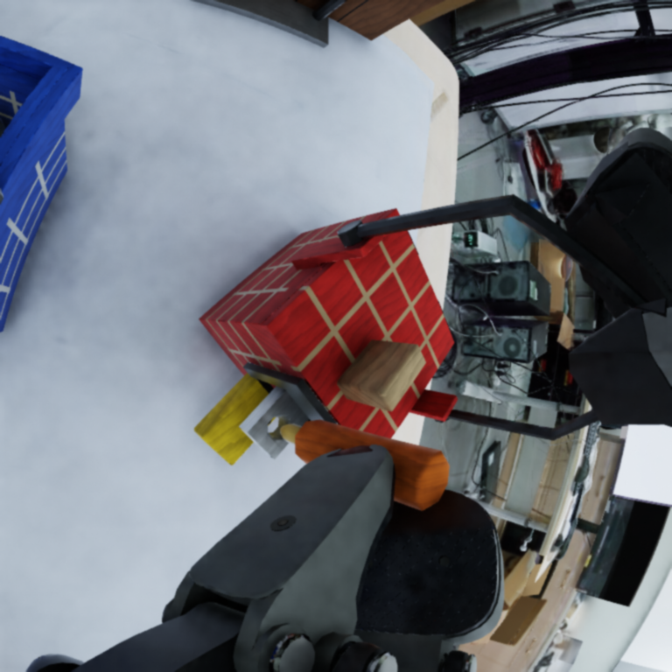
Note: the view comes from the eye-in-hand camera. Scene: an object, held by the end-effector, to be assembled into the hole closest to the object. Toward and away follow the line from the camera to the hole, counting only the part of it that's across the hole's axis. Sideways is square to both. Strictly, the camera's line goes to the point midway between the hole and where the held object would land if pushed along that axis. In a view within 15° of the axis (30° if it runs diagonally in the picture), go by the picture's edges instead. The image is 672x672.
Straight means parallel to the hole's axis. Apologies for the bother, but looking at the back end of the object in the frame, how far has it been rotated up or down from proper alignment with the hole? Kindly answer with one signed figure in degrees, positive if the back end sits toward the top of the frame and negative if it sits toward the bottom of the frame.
+4°
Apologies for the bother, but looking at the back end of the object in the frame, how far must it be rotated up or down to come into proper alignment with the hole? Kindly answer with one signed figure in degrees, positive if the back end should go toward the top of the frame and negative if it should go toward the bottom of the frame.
-4°
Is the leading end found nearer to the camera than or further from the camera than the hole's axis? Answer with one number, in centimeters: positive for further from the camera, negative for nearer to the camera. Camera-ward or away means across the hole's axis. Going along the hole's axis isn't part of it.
0.01
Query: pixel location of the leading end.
[283, 430]
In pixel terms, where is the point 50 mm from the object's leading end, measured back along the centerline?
[403, 472]
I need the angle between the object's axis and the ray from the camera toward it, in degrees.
36°
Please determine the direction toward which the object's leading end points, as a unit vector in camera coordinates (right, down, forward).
[-0.66, 0.00, 0.75]
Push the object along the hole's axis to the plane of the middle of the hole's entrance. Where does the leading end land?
[278, 427]
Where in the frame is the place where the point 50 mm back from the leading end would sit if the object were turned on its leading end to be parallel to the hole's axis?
[399, 486]
